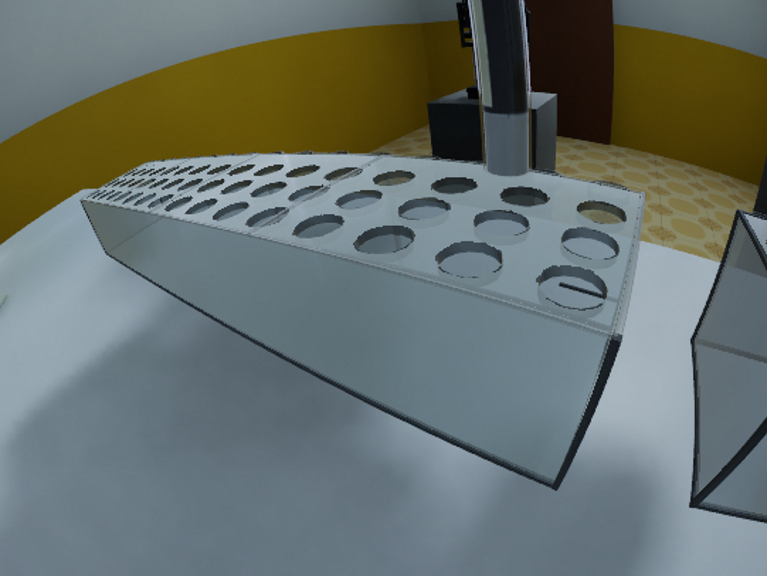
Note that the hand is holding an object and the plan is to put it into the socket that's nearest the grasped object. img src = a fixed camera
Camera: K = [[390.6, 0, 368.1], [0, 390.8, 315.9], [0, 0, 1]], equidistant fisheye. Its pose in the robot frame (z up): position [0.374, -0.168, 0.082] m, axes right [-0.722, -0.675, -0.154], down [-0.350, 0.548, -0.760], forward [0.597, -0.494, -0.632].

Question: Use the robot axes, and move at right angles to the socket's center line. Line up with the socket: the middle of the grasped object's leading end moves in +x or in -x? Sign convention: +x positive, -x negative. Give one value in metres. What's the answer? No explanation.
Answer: 0.0004
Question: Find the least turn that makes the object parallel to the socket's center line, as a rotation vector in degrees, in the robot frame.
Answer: [1, -1, 0]
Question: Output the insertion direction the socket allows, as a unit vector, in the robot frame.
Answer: [0.00, 0.00, -1.00]
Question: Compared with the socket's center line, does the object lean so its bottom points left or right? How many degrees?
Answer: right, 1 degree
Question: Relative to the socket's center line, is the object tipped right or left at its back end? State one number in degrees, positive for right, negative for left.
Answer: -1
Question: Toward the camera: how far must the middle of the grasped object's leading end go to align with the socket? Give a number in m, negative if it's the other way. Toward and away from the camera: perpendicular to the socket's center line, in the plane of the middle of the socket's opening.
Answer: 0.0014
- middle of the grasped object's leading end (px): [507, 169]
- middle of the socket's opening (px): [501, 222]
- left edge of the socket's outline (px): [473, 221]
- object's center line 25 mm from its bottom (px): [500, 40]
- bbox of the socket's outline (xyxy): [473, 210, 529, 236]
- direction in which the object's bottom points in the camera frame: [0.17, 0.76, 0.63]
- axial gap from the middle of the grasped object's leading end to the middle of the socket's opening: 0.0112 m
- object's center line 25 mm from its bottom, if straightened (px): [502, 40]
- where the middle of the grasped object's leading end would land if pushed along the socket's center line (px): [507, 220]
